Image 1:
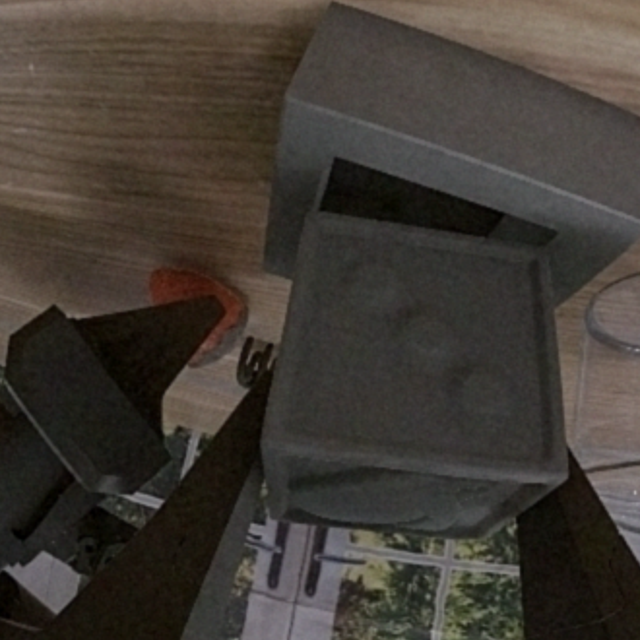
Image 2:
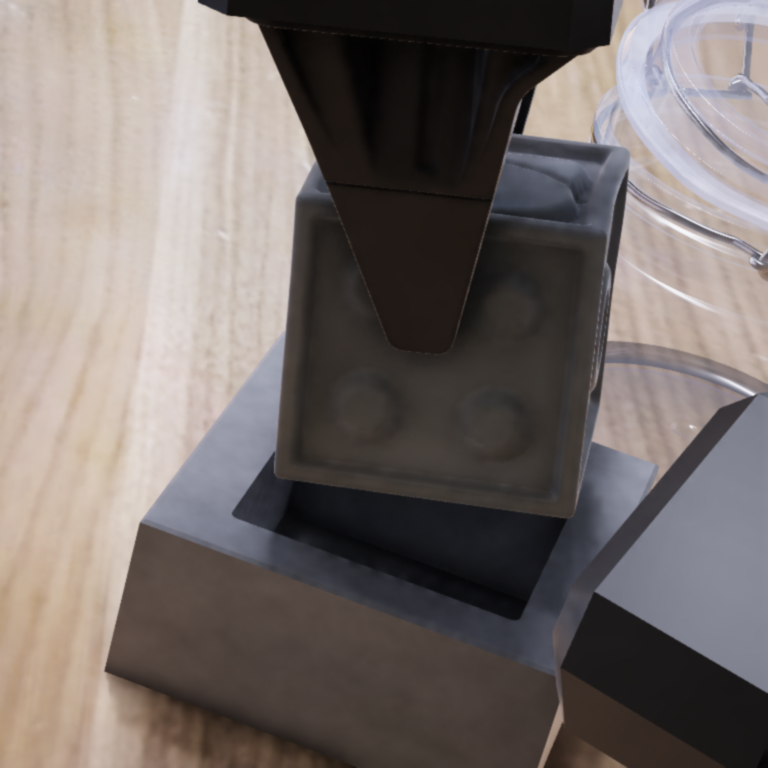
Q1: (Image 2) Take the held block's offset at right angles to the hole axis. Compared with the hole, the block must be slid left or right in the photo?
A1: Left
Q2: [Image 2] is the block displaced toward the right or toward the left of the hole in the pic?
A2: toward the right
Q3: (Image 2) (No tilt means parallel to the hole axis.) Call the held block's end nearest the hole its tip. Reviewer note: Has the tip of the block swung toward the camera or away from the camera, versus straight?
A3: The tip has swung 7° toward the camera.
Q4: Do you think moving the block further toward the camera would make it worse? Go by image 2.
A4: No
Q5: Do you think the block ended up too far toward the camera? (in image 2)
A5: No
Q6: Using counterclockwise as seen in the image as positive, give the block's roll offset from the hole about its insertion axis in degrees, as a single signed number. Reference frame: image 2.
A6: 6
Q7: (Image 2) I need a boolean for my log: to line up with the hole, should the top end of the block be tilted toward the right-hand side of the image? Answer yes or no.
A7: yes
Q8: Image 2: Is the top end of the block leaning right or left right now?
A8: Left
